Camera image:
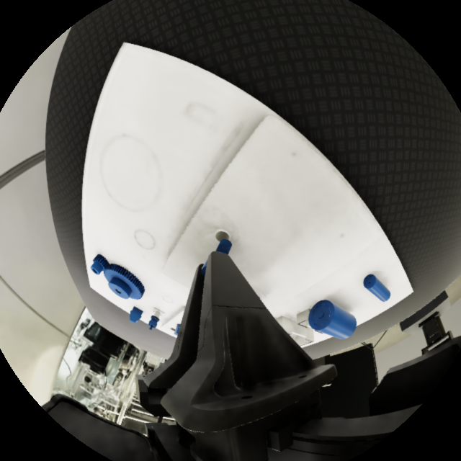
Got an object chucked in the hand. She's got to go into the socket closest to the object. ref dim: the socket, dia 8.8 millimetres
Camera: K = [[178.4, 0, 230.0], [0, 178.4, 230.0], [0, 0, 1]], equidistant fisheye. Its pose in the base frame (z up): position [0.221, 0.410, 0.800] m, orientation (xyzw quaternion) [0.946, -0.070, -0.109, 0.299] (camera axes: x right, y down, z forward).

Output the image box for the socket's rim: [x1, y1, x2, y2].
[215, 231, 229, 242]
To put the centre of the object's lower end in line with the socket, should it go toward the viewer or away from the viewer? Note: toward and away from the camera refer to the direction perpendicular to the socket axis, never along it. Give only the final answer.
Toward
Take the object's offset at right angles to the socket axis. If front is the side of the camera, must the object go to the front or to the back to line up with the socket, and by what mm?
To the front, 3.3 mm.
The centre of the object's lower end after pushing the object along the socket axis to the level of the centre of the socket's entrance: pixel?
(226, 242)
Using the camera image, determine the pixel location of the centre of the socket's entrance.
(222, 237)
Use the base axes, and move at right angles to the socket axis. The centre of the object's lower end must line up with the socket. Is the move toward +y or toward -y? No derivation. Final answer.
+y
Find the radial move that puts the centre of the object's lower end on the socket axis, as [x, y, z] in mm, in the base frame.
[-1.7, 4.6, 0.0]
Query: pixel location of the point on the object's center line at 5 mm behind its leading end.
(223, 248)
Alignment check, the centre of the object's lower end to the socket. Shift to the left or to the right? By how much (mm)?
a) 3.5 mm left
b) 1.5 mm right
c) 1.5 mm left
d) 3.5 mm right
a
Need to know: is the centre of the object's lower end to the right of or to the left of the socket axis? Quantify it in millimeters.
Right, 3.5 mm
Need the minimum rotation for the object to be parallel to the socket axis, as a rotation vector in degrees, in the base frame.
[3, 5, 0]
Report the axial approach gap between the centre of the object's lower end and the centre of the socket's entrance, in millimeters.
1.4 mm
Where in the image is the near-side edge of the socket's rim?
(223, 231)
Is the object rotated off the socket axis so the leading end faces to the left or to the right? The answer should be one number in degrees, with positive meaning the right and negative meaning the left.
6
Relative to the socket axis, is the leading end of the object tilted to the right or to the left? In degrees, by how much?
Right, 6°
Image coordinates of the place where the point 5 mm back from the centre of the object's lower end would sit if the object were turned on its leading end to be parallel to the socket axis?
(224, 248)
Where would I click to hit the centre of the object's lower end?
(225, 243)
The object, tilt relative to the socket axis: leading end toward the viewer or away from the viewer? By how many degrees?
Away, 1°
